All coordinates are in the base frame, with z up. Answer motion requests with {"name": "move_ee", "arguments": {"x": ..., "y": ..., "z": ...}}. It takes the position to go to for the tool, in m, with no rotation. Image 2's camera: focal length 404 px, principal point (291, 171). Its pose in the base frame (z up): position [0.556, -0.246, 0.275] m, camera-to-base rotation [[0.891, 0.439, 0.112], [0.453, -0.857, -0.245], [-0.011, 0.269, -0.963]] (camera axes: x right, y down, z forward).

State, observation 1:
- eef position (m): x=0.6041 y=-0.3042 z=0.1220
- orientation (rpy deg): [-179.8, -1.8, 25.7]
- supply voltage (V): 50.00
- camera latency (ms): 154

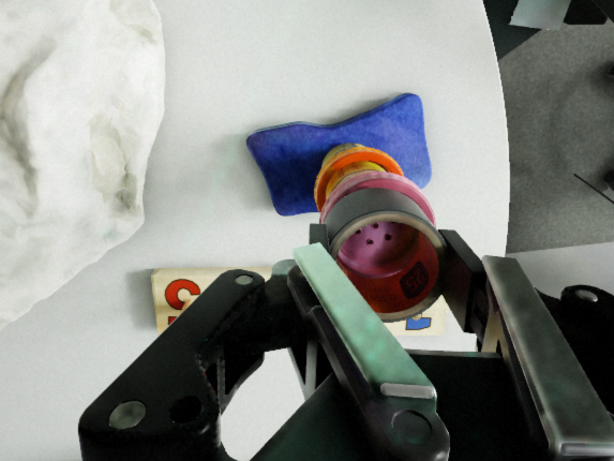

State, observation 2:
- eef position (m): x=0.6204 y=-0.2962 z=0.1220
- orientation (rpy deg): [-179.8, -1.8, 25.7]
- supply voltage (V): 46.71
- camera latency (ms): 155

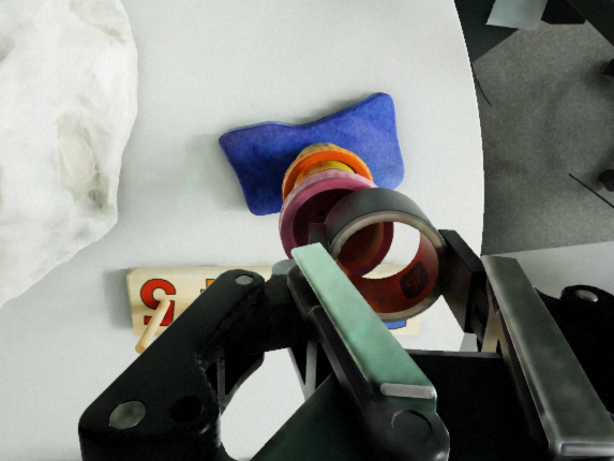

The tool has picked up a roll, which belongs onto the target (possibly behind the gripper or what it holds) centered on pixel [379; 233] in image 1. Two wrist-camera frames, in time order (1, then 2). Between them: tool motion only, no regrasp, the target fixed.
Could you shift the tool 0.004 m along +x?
{"name": "move_ee", "arguments": {"x": 0.6244, "y": -0.2962, "z": 0.1220}}
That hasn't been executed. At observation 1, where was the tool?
x=0.6041 y=-0.3042 z=0.1220
